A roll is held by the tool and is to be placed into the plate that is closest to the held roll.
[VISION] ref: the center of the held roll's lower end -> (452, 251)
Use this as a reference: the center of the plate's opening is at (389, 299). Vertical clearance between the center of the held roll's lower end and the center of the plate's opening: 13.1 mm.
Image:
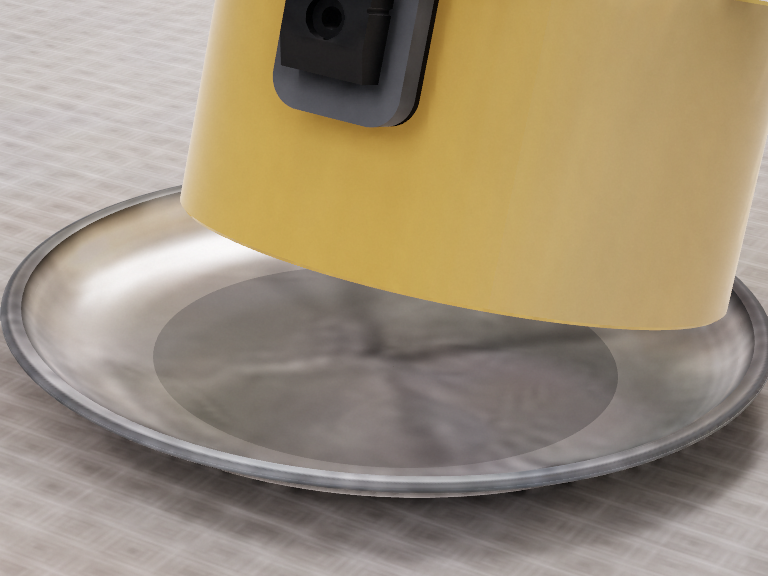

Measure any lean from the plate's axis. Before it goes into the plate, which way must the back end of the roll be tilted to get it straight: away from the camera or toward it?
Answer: The back end must be tilted 12.4° toward the camera.

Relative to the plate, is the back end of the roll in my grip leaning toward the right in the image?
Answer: Yes

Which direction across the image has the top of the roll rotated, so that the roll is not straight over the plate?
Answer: Right

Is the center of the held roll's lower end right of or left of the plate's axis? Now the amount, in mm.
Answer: 11 mm right

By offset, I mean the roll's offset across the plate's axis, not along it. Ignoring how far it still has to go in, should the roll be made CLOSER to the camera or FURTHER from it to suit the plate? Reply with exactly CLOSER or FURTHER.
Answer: FURTHER

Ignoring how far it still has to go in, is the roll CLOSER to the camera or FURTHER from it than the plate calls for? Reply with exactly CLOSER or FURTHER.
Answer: CLOSER

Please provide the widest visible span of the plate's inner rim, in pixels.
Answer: 733

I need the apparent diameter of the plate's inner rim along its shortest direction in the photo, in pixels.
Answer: 297

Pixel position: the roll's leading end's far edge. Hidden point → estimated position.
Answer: (444, 207)

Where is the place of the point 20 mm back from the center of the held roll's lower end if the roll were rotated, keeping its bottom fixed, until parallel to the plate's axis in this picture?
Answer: (459, 144)

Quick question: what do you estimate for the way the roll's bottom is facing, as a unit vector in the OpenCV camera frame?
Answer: [-0.19, 0.96, 0.19]

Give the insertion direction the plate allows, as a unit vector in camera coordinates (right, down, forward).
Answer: [-0.05, 0.92, 0.40]

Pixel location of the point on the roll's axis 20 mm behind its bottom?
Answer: (475, 140)

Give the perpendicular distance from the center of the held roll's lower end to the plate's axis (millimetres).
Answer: 13
